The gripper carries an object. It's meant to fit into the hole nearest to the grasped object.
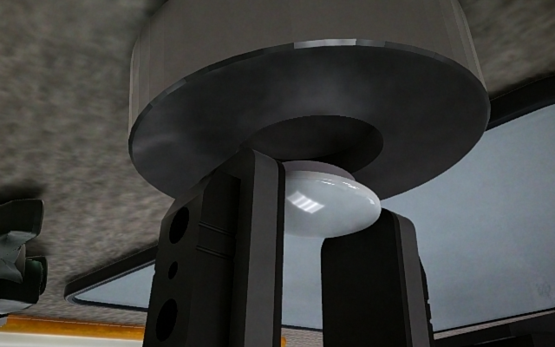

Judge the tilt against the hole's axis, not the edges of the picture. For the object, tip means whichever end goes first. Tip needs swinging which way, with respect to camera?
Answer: Toward the camera.
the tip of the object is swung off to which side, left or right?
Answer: right
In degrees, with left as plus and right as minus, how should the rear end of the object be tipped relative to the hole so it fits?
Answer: -10°
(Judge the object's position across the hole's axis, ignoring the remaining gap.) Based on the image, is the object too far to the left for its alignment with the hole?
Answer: Yes
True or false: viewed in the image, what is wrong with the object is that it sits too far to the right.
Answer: False
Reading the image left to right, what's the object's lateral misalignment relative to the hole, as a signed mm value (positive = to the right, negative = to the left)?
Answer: -0.8 mm
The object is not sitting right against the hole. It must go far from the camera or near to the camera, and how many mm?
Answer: Near to the camera, by 3.5 mm.
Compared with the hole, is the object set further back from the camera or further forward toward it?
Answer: Further back
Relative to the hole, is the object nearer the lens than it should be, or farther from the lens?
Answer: Farther
